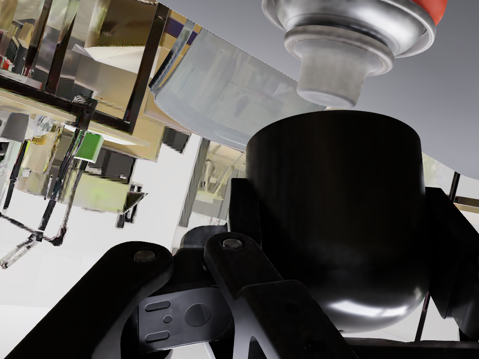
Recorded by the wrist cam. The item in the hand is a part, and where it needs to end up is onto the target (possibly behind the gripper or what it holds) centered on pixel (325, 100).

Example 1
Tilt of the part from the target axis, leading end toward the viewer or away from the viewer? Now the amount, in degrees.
Away, 18°
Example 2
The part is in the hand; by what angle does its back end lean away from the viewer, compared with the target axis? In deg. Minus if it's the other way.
-18
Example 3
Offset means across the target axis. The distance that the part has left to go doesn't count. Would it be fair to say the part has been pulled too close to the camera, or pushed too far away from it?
pushed
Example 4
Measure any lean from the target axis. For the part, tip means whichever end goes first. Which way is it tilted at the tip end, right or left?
left
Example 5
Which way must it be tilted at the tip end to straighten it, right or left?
right
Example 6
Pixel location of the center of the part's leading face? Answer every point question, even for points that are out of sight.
(331, 151)
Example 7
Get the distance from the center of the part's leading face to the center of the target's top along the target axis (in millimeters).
12.5 mm
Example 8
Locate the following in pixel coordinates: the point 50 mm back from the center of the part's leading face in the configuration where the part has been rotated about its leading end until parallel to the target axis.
(289, 312)
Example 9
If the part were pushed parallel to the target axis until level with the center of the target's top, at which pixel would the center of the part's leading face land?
(341, 112)
